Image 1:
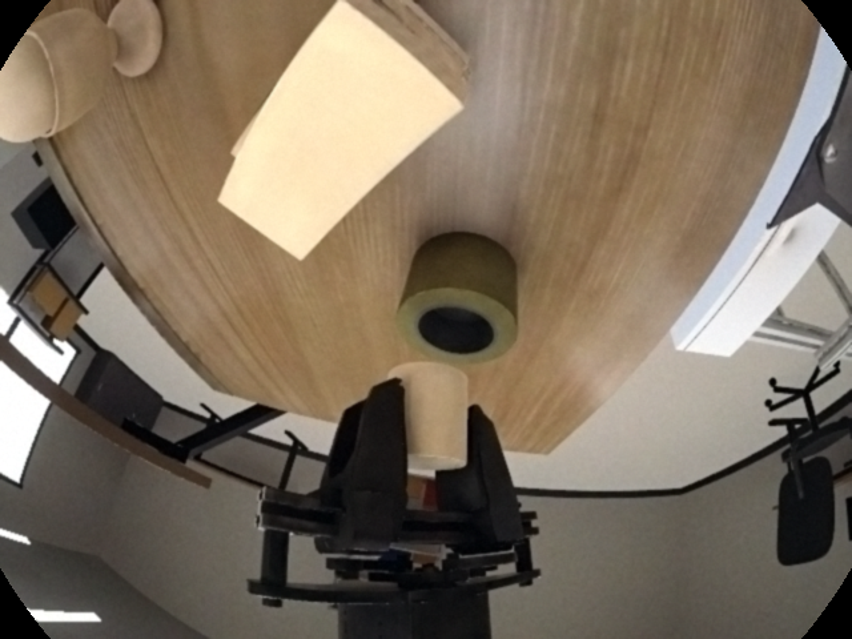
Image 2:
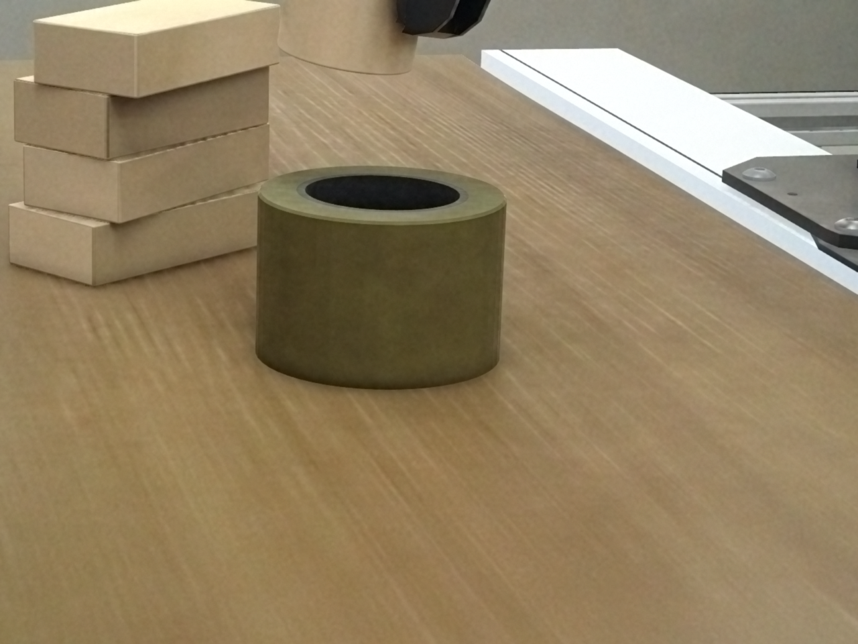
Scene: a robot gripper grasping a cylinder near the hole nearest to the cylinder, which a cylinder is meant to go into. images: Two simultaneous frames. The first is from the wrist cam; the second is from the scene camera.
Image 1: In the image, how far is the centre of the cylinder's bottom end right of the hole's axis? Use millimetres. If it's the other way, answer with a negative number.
-7.5
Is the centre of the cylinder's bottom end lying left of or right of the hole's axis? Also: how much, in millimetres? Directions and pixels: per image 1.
left, 7.5 mm
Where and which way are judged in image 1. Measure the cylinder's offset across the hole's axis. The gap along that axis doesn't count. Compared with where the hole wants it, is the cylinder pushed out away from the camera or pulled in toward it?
Pulled in
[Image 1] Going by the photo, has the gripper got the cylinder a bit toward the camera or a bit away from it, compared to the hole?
A bit toward the camera, 7.0 mm.
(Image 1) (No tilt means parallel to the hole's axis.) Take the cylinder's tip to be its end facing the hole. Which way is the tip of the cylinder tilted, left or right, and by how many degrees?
Left, 7 degrees
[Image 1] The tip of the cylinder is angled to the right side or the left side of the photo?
It is angled to the left side.
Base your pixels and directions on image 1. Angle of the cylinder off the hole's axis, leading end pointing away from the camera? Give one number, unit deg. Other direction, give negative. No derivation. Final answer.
-4
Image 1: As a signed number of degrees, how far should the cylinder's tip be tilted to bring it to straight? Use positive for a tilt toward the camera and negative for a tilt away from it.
-4°
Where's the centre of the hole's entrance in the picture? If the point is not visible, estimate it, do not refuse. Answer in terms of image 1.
(455, 332)
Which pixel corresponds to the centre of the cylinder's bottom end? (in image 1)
(428, 378)
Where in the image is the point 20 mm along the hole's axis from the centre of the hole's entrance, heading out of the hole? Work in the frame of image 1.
(449, 373)
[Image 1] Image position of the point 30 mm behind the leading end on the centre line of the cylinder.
(423, 461)
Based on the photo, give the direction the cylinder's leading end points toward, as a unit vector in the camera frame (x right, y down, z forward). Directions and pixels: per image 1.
[0.05, -0.83, 0.55]
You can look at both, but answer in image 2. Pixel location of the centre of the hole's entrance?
(382, 192)
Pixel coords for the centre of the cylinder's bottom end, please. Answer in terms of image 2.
(344, 56)
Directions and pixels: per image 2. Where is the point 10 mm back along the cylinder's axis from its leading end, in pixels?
(352, 9)
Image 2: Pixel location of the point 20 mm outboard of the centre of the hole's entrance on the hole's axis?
(385, 98)
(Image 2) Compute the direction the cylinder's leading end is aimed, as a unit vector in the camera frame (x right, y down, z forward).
[-0.17, 0.93, 0.31]
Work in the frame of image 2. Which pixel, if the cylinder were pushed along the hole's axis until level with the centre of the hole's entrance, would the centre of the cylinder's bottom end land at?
(341, 185)
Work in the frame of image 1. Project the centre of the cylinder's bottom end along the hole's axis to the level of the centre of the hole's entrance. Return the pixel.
(439, 319)
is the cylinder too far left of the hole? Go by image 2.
yes
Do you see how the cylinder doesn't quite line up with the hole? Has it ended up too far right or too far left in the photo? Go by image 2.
It's ended up too far left.
